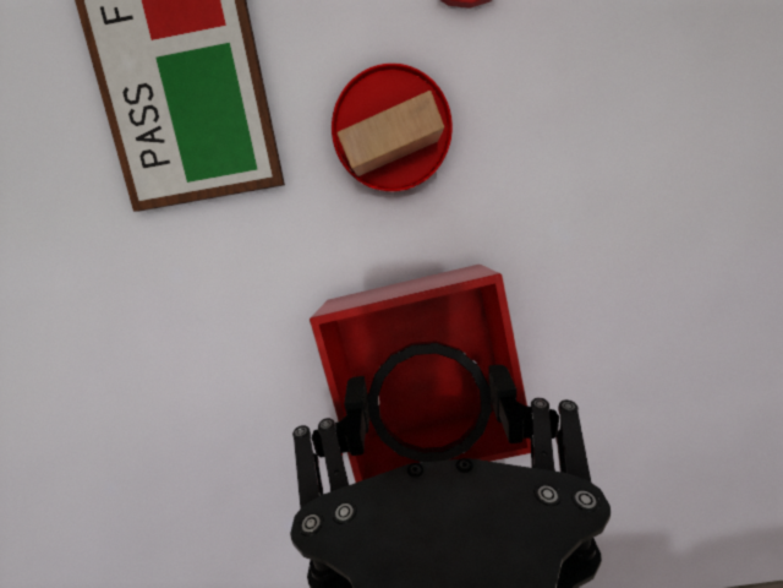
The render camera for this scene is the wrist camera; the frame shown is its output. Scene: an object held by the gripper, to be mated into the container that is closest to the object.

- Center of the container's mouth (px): (425, 387)
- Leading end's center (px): (428, 399)
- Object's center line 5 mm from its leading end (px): (429, 403)
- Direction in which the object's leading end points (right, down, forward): [0.04, -0.10, 0.99]
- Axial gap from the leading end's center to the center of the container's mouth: 4 mm
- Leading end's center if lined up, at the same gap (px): (426, 391)
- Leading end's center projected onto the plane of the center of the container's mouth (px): (428, 396)
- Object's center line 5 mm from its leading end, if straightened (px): (429, 404)
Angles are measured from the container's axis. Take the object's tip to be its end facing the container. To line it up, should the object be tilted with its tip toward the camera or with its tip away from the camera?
Tilt it 5° with its tip toward the camera.
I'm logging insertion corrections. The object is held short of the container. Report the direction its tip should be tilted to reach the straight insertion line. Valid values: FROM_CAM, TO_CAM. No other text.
TO_CAM
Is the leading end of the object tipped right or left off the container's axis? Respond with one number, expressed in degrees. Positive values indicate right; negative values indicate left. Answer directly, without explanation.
0
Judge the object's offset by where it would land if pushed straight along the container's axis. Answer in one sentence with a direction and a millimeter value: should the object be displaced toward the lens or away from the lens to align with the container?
It should be displaced 4 mm toward the lens.
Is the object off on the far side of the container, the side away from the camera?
Yes
